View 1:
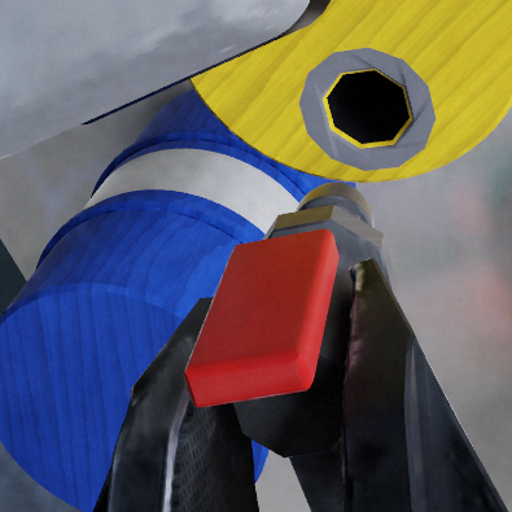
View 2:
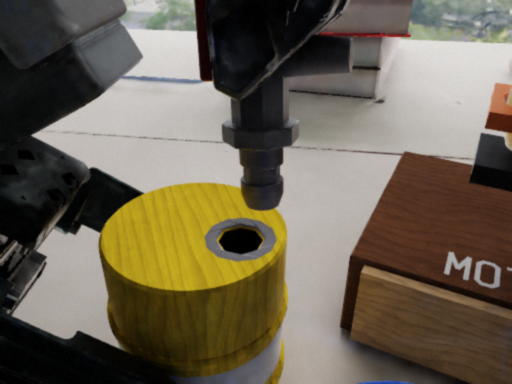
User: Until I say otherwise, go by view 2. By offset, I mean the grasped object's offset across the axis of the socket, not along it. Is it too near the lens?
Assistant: Yes

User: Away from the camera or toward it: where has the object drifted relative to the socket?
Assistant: Toward it

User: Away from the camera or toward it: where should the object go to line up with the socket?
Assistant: Away from it

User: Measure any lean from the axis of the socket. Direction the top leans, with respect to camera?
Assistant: Away from the camera.

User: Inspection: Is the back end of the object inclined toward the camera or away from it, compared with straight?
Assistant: The back end is inclined 8.9° away from the camera.

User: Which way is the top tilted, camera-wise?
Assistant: Away from the camera.

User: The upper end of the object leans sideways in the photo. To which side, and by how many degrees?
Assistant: Left, 1.9°

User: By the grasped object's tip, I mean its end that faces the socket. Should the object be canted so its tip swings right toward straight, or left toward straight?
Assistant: Left

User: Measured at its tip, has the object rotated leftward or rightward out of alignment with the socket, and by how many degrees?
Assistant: Rightward, 1.9°

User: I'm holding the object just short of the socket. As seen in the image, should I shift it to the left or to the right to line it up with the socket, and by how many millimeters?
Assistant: To the left, 6 mm
